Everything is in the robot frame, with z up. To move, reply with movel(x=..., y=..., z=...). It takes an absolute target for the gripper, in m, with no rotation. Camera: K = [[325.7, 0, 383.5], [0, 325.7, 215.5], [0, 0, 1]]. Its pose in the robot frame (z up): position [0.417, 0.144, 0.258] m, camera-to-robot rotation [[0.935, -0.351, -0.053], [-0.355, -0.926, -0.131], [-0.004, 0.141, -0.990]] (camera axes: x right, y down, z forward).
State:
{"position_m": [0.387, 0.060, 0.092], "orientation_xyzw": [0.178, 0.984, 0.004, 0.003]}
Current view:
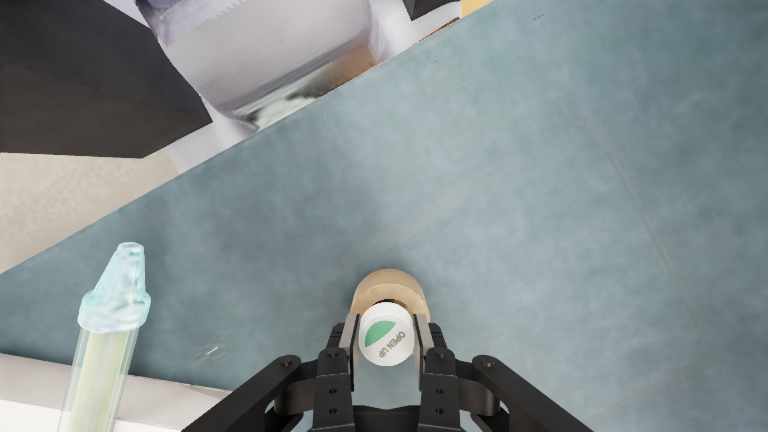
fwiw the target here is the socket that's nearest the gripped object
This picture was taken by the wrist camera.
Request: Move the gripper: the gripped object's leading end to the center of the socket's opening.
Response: movel(x=0.387, y=0.054, z=0.074)
